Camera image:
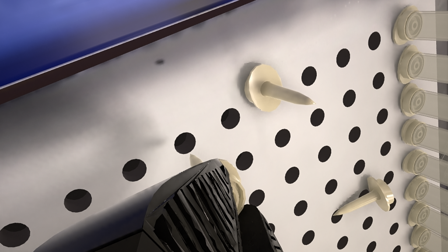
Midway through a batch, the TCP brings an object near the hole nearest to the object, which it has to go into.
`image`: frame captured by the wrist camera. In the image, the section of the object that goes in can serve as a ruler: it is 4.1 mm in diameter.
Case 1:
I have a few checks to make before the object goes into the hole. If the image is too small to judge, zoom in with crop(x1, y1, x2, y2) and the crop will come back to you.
crop(130, 100, 230, 200)
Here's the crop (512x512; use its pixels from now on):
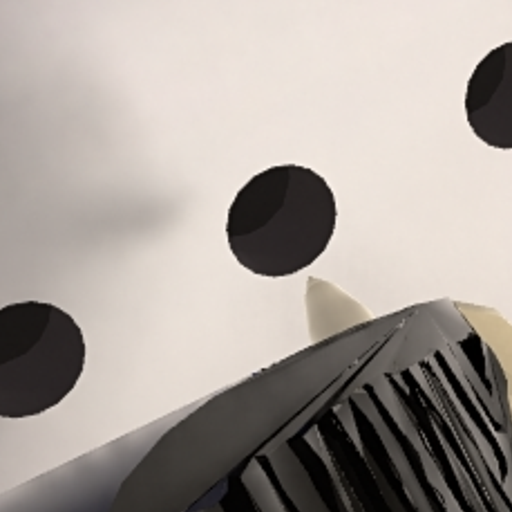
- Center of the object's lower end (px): (308, 275)
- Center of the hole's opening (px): (282, 221)
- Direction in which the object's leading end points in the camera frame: [-0.32, -0.31, 0.90]
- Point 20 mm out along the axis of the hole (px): (379, 302)
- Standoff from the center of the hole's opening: 14.6 mm
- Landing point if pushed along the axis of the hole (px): (242, 218)

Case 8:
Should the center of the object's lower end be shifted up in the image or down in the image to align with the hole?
Down

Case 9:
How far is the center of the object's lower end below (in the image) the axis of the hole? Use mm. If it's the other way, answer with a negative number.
-0.9

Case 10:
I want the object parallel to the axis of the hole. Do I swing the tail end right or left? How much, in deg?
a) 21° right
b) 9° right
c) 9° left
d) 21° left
b

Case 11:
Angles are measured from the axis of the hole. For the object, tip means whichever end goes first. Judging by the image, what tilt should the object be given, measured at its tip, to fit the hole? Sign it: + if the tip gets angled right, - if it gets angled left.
-9°
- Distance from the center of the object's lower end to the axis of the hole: 3.7 mm
